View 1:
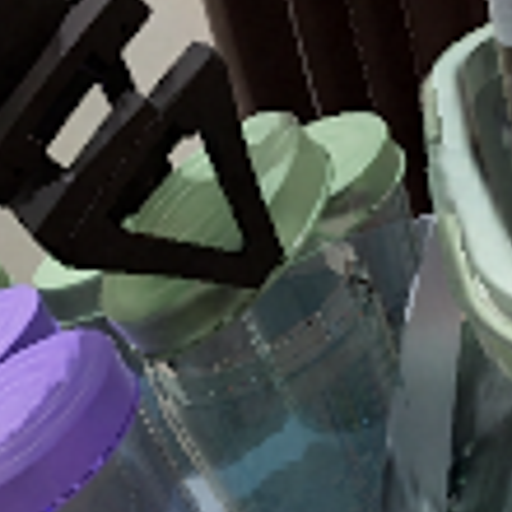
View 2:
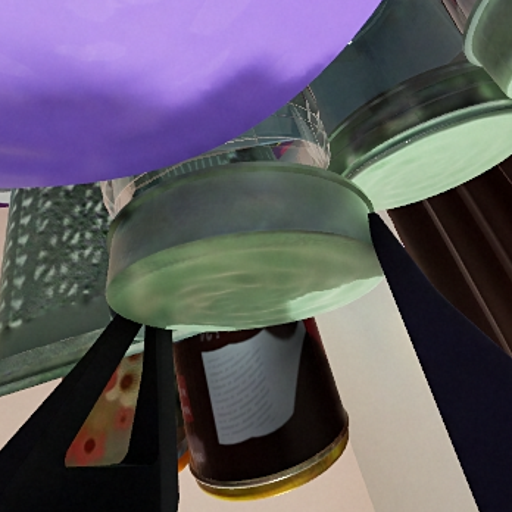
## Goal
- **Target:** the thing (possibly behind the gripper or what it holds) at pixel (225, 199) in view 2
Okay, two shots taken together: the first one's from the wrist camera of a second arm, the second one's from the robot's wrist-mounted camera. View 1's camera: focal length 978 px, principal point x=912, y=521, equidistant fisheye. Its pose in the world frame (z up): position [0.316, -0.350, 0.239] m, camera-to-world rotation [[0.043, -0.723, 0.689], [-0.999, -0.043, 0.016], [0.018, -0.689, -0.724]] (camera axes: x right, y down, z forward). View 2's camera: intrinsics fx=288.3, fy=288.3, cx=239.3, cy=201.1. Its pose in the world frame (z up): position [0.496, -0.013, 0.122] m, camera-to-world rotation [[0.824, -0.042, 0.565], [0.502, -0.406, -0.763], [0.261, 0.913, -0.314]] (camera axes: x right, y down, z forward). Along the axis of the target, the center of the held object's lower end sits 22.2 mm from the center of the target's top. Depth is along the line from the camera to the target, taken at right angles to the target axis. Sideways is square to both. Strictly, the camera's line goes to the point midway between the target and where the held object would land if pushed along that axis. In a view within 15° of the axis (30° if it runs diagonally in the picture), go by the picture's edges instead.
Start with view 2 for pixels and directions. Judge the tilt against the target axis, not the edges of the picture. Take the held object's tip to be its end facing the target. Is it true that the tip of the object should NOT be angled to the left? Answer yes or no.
no

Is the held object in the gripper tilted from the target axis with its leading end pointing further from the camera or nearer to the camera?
Further
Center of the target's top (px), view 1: x=247, y=298
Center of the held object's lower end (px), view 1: x=224, y=245
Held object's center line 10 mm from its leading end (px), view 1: x=208, y=226
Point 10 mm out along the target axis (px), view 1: x=237, y=275
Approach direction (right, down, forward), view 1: [-0.02, 0.69, 0.72]
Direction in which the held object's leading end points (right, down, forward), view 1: [0.17, 0.45, 0.88]
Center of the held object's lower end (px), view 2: x=243, y=249
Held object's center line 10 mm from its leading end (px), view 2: x=246, y=274
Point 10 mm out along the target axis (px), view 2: x=232, y=221
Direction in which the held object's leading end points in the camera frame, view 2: [-0.10, -0.80, 0.59]
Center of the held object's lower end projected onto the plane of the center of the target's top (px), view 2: x=229, y=197
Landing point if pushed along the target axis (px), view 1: x=245, y=297

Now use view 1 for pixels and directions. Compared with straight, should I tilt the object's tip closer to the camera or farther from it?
Closer to the camera.

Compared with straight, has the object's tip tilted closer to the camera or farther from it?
Farther from the camera.
